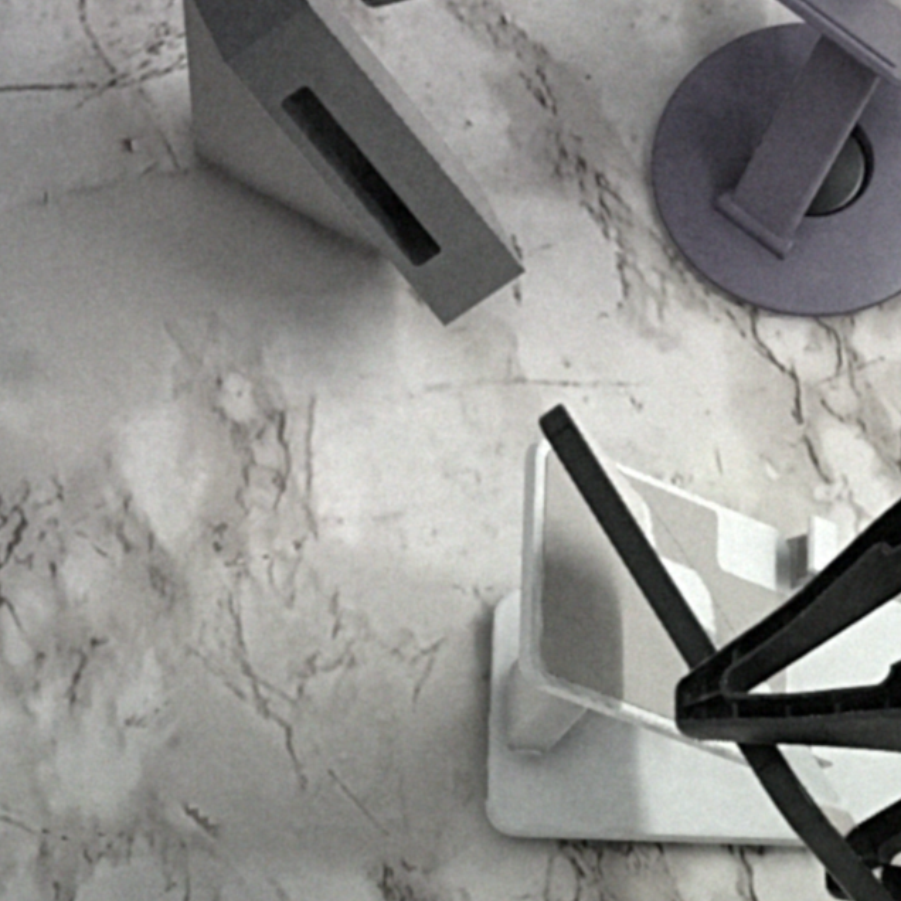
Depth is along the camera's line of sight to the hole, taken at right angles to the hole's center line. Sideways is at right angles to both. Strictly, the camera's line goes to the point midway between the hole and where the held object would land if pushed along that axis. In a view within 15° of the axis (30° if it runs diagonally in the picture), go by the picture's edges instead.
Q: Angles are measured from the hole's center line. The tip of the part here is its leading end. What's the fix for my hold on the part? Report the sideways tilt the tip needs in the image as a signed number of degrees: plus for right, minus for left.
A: 3°
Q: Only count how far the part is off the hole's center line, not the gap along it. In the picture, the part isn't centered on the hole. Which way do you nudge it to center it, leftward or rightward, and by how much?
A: Leftward, 18.6 mm
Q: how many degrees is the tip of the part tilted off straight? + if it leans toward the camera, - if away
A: +4°
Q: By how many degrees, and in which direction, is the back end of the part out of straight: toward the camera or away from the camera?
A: 4°, away from the camera
